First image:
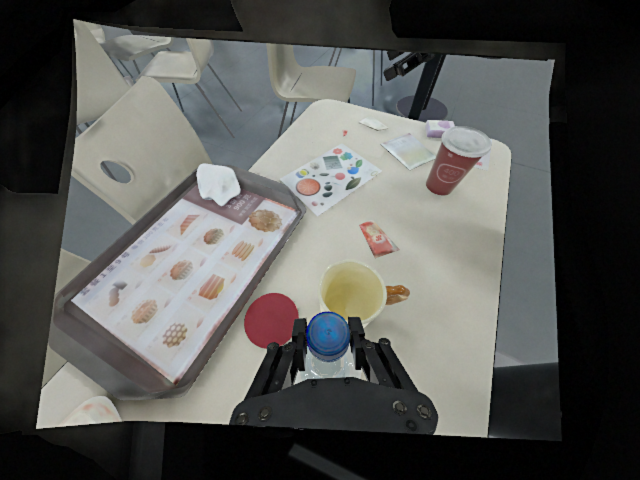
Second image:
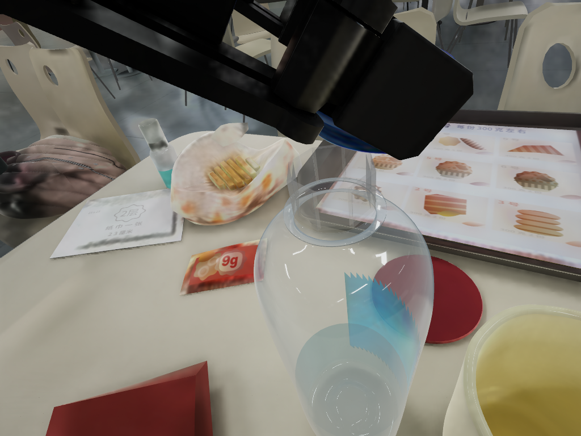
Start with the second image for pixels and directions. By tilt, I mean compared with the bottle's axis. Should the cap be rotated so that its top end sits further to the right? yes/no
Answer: no
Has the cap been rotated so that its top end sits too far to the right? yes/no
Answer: yes
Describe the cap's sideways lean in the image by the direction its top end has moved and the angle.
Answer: Right, 10°
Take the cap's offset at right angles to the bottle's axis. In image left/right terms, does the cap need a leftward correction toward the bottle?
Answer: Yes
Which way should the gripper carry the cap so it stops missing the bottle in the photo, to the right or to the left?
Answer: It should carry it to the left.
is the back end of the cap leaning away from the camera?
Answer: yes
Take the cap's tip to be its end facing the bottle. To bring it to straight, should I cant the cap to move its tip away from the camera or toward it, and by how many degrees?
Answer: Tip away from the camera, 2°
